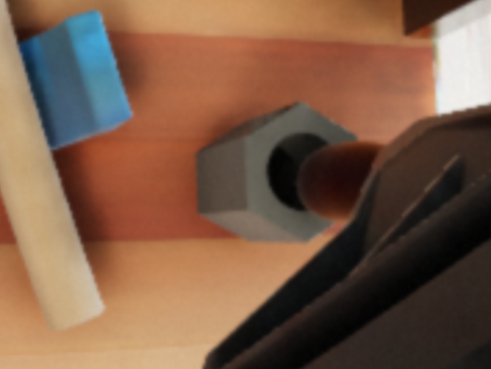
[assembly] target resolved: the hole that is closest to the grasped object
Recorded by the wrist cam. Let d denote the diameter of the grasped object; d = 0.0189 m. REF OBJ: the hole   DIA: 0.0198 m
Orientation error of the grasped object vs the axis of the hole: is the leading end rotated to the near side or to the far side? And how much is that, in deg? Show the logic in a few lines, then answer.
If it were straight, the grasped object would be seen about 24° from end-on
It's seen about 22° from end-on
Its tail end leans 24 - 22 = 2° to the near side, so its leading end points to the far side
Answer: far side, 2 degrees
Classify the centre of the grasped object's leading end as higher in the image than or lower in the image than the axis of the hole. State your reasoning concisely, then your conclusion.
Leading end at (327, 183), hole at (304, 171)
Gap along the axis ≈ 3.4 mm
Pushed straight in, it lands at (322, 184)
Its miss has a component of 14.9 px toward the bottom of the picture
Scale that way ≈ 4.0 px/mm
Offset = 14.9 / 4.0 = 3.7 mm
Answer: lower
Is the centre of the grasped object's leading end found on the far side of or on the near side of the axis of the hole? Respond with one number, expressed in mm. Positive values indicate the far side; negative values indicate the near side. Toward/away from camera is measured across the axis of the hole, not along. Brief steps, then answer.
Leading end at (327, 183), hole at (304, 171)
Gap along the axis ≈ 3.4 mm
Pushed straight in, it lands at (322, 184)
Its miss has a component of 15.7 px to the far side
Scale that way ≈ 3.68 px/mm
Offset = 15.7 / 3.68 = 4.3 mm
Answer: +4.3
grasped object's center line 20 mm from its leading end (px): (360, 181)
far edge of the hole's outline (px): (339, 166)
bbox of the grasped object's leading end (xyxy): [294, 148, 359, 218]
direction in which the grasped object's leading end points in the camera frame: [-0.43, 0.06, 0.90]
